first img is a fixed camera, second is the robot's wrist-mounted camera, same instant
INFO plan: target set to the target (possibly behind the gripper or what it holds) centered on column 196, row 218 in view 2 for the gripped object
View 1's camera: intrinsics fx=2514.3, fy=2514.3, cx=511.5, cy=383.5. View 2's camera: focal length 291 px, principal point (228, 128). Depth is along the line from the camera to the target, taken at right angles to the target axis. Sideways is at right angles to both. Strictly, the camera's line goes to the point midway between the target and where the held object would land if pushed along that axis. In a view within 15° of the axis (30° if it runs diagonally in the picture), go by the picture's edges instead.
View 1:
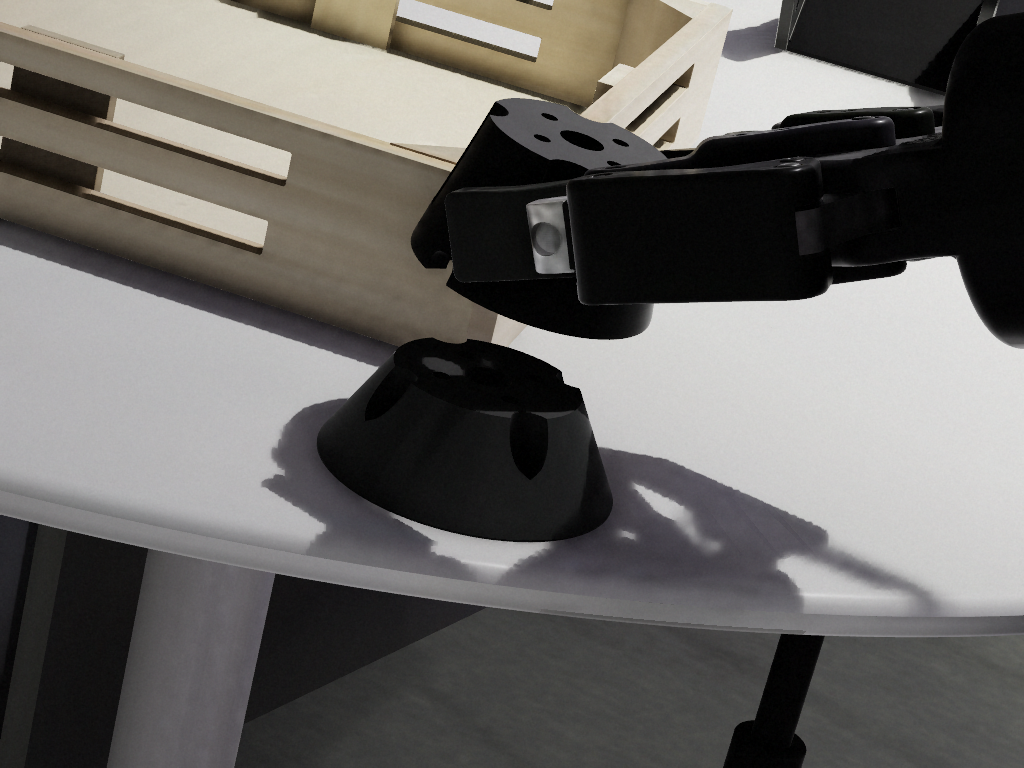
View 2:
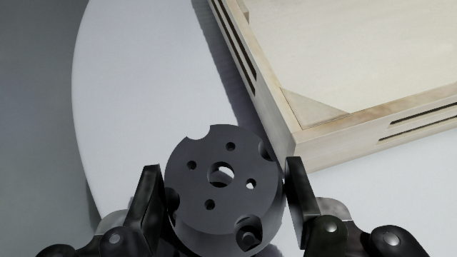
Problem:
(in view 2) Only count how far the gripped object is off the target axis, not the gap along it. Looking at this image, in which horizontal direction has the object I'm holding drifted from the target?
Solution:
To the right.

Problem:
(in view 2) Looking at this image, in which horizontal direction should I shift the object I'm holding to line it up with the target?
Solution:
To the left.

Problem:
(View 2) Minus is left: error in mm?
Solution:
19.5 mm

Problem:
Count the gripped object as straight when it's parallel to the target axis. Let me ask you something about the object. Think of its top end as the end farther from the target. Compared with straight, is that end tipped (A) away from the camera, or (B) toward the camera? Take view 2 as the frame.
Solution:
B
